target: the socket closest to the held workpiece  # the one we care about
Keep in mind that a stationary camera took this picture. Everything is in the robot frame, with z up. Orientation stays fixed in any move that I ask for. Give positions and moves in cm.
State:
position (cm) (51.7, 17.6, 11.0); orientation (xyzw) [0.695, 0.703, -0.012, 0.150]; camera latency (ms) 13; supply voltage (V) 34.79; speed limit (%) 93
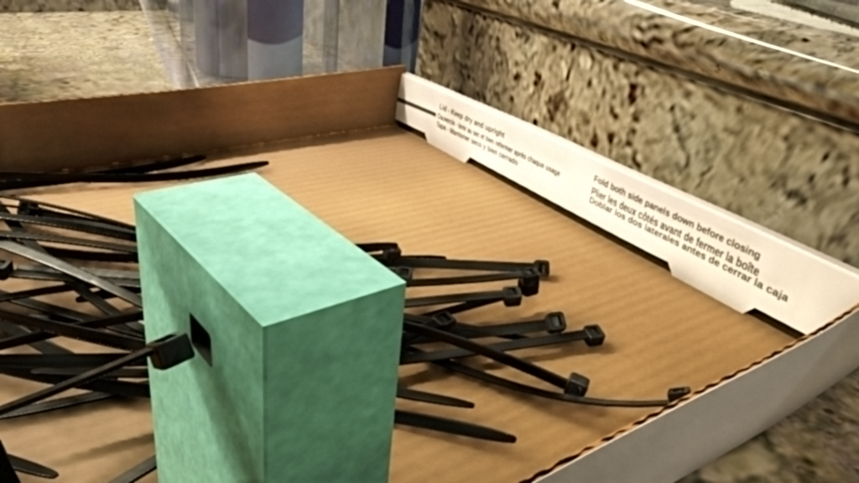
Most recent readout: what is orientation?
[0.695, 0.703, -0.012, 0.150]
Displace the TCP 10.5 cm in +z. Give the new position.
(51.7, 17.6, 21.5)
